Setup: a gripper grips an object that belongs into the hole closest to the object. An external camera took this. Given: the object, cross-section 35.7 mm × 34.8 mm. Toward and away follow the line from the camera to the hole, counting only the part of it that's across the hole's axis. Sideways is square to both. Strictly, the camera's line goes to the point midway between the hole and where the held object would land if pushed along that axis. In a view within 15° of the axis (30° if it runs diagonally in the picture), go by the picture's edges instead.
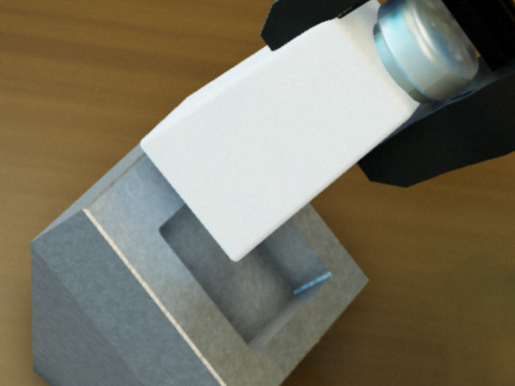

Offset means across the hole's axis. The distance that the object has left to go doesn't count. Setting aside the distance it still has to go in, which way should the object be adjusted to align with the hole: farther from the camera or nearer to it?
Farther
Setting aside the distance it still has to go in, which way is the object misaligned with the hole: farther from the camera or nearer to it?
Nearer
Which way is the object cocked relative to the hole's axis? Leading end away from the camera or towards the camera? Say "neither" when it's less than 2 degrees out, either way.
towards
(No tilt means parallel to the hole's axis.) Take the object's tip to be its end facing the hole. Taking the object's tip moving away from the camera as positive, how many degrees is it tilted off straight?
-17°
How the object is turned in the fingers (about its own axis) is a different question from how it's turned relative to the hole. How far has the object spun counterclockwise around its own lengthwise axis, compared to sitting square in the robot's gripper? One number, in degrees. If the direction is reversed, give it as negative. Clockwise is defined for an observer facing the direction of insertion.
-2
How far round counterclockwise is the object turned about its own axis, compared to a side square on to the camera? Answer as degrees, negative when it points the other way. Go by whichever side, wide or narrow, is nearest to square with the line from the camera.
+7
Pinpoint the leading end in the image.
[208, 179]
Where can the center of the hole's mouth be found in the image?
[247, 253]
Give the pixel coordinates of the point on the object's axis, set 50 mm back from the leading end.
[373, 61]
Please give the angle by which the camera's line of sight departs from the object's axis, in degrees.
64 degrees
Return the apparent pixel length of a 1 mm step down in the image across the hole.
4.3
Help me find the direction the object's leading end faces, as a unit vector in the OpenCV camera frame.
[-0.75, 0.52, 0.41]
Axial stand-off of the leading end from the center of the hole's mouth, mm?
7.7 mm
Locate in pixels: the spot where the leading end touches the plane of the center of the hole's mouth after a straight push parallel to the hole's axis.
[188, 192]
